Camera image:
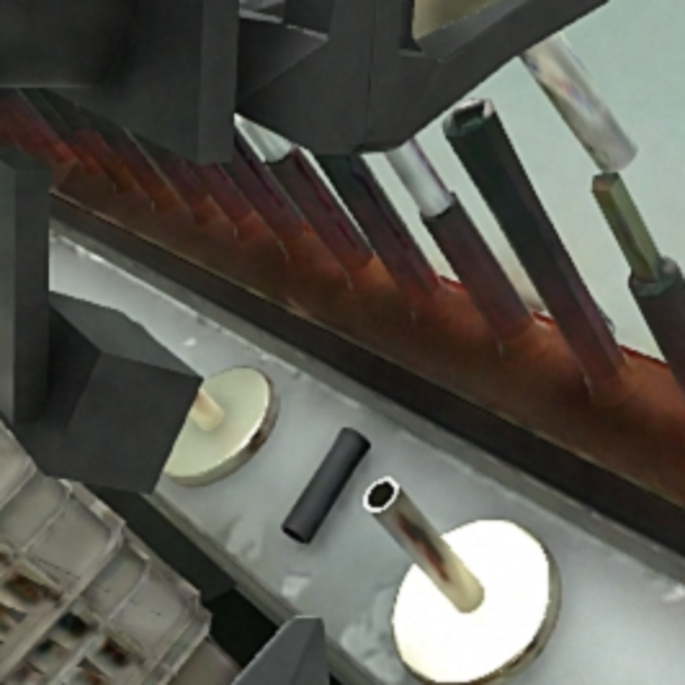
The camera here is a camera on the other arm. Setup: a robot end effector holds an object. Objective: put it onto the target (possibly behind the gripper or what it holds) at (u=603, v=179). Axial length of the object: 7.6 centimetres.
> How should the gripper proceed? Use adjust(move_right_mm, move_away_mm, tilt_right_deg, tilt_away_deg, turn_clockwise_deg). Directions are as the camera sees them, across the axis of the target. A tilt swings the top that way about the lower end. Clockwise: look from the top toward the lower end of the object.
adjust(-6.1, -4.0, 6, 4, 0)
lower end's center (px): (617, 155)
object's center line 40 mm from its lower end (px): (547, 54)
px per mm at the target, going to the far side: 2.2
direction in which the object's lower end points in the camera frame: [0.50, 0.62, 0.60]
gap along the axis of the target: 2 mm
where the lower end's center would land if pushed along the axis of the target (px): (620, 161)
